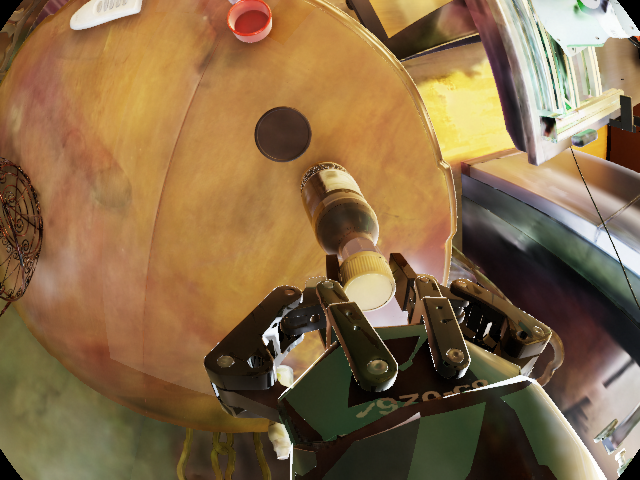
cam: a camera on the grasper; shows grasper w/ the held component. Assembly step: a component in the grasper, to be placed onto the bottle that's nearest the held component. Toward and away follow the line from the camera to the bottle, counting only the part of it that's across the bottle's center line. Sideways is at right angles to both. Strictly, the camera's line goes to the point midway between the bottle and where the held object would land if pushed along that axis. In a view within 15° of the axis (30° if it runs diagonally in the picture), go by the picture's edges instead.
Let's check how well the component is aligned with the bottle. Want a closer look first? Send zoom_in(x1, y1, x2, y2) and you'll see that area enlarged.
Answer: zoom_in(290, 220, 390, 320)
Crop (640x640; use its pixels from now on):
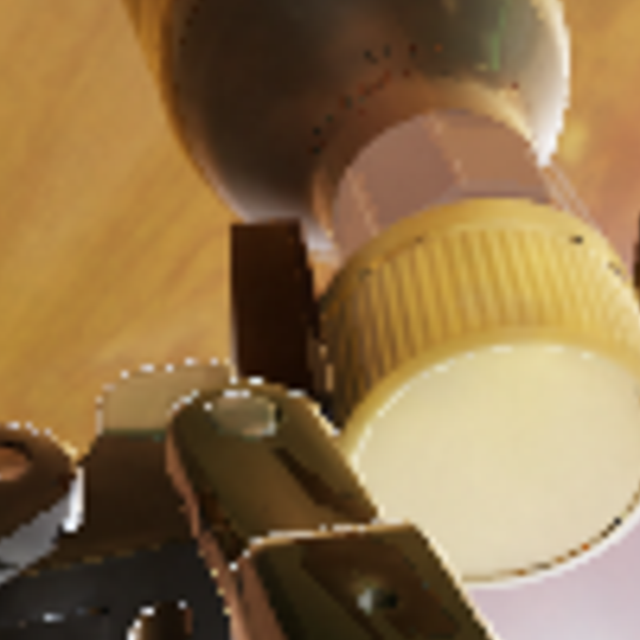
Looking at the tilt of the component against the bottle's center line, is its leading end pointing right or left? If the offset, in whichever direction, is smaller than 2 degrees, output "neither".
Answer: right
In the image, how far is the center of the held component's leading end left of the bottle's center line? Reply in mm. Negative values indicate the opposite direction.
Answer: 3.4
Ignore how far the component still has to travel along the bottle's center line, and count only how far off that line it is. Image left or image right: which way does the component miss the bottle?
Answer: Image left
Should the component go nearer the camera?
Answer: No
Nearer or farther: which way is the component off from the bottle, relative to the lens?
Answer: Nearer
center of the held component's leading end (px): (473, 339)
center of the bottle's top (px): (486, 291)
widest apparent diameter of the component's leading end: 333 px
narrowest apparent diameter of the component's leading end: 261 px
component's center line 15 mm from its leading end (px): (498, 438)
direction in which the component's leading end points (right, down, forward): [-0.02, -0.51, 0.86]
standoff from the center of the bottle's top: 9.0 mm
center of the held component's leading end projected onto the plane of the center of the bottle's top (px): (450, 291)
